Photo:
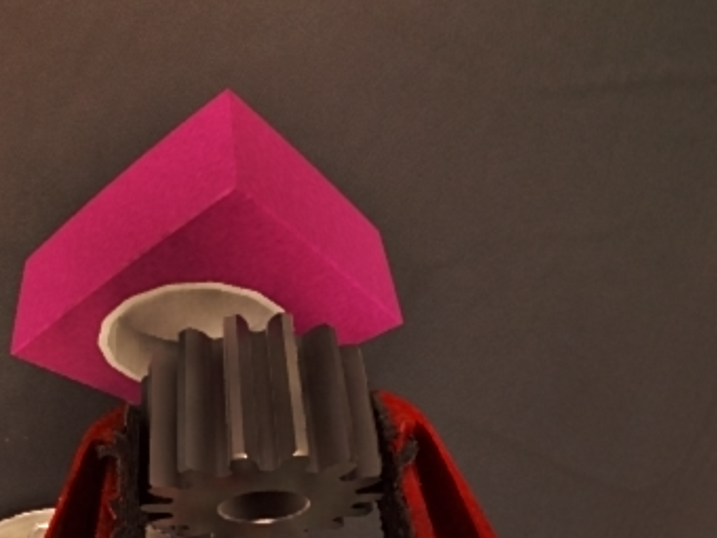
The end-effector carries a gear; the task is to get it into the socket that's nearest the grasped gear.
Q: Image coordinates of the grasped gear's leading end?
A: [254, 381]

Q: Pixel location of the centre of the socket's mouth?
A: [196, 343]

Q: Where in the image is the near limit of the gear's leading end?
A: [255, 310]

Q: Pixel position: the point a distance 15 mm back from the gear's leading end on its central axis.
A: [259, 453]

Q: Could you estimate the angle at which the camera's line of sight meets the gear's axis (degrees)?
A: 58

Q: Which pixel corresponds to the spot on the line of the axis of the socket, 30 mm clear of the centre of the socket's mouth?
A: [200, 452]

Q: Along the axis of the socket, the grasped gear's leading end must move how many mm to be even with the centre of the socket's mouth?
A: 28 mm

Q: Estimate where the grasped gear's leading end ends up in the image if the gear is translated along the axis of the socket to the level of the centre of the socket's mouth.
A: [243, 266]

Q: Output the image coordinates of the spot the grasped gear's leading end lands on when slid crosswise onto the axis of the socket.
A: [200, 445]

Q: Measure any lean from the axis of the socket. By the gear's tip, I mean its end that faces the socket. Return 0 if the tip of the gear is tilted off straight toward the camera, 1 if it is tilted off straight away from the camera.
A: 1

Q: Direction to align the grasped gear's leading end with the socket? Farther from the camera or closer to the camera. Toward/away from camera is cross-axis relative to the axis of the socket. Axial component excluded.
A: Farther

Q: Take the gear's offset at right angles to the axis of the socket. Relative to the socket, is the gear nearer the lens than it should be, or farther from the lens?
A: Nearer

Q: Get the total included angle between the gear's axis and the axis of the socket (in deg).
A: 4
